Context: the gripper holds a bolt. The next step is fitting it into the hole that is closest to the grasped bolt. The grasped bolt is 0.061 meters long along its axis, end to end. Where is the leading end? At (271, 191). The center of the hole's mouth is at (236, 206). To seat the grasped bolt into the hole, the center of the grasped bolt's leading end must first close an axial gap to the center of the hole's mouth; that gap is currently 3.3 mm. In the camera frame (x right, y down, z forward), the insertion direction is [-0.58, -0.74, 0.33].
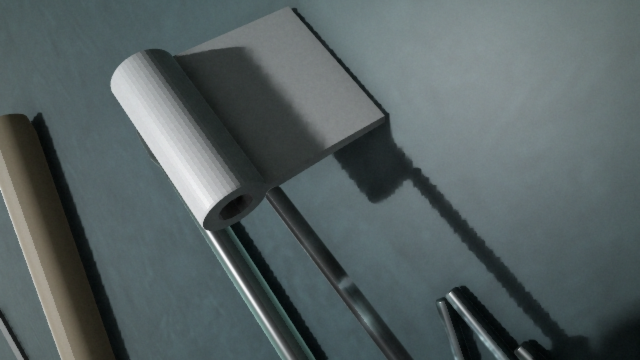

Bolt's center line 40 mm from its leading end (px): (380, 333)
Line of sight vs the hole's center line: 68.0°
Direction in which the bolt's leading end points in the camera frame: [-0.59, -0.73, 0.33]
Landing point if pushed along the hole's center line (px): (264, 180)
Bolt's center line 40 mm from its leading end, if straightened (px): (378, 335)
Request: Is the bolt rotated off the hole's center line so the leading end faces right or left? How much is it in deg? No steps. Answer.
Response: Left, 0.8°
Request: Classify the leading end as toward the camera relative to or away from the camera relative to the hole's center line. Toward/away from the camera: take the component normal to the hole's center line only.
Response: Toward
